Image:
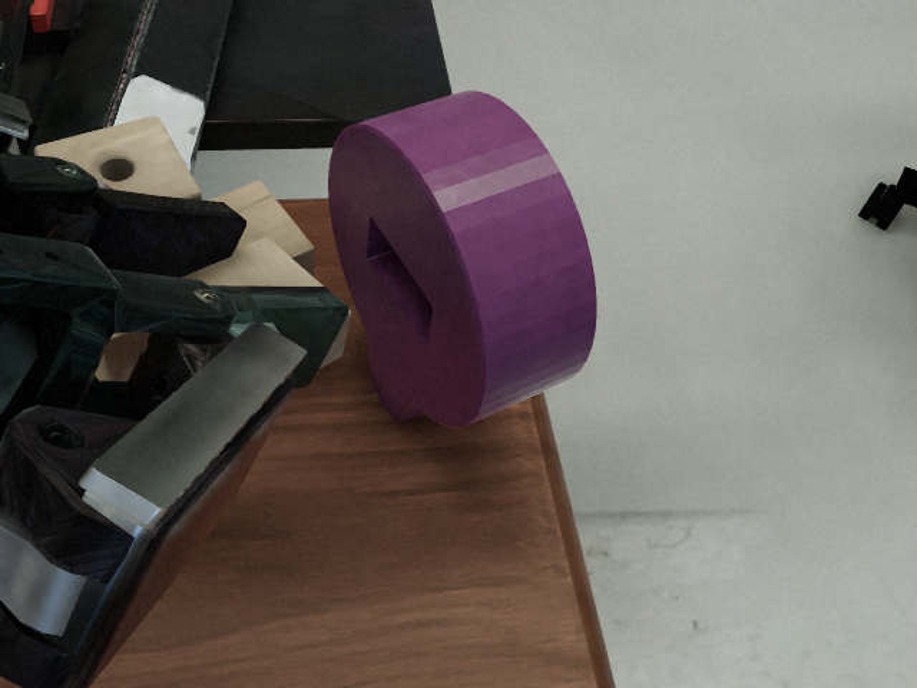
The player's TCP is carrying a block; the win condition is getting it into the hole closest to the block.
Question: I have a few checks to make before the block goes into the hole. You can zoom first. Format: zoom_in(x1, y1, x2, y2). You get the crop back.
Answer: zoom_in(220, 90, 500, 370)
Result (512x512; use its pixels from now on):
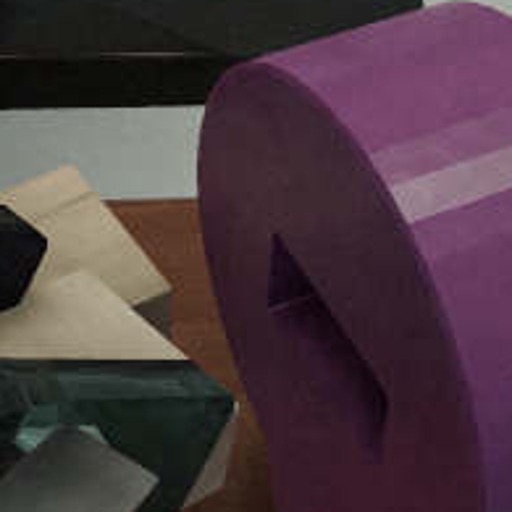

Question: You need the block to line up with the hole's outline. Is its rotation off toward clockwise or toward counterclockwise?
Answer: It's off toward counterclockwise.

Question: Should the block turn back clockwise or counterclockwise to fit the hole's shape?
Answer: clockwise

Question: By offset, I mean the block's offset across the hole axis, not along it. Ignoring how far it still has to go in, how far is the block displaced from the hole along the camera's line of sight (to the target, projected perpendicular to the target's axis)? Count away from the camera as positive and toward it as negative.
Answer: -7 mm

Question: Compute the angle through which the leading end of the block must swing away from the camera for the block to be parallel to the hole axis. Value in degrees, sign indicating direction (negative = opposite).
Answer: -17

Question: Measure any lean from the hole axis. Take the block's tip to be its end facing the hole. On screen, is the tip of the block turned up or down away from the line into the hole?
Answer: up

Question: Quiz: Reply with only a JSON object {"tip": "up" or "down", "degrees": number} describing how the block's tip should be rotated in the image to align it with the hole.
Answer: {"tip": "down", "degrees": 6}

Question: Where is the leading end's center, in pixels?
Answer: (155, 375)

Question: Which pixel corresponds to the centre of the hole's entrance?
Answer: (325, 350)

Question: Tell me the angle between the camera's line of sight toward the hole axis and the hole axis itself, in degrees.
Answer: 69 degrees

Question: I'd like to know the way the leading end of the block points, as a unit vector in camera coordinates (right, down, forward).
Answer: [0.67, -0.41, 0.62]

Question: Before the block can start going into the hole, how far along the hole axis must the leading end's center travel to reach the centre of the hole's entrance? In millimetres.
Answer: 25 mm

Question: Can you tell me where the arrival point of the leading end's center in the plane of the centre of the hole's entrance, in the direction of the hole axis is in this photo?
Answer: (330, 311)

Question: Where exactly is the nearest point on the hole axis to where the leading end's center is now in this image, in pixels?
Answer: (154, 413)
